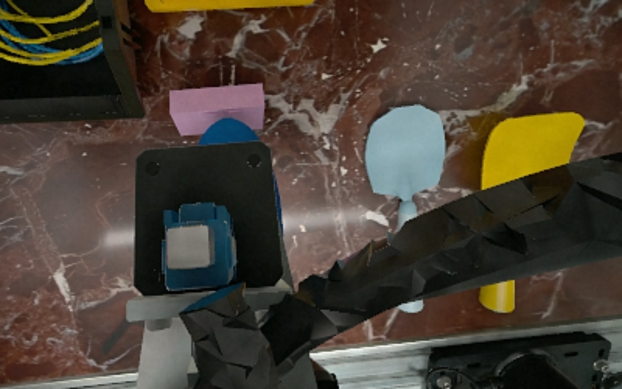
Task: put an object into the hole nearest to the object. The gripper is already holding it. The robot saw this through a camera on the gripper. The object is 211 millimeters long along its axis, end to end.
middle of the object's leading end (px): [227, 118]
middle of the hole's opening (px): [225, 112]
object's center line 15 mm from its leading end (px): [228, 137]
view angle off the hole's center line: 61°
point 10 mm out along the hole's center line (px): [226, 124]
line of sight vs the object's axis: 62°
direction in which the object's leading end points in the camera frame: [-0.08, -0.94, 0.32]
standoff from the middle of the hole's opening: 0.5 cm
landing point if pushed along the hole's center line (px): [226, 112]
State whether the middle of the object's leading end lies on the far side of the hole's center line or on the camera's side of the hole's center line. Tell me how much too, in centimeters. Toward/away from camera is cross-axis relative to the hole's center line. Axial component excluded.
Can't tell exactly from this view: somewhere between 0.8 cm to the camera's side and 0.2 cm to the far side. I'd look again from closer, or from another side.
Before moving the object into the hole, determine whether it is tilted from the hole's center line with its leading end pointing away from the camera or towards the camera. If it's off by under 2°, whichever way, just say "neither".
neither
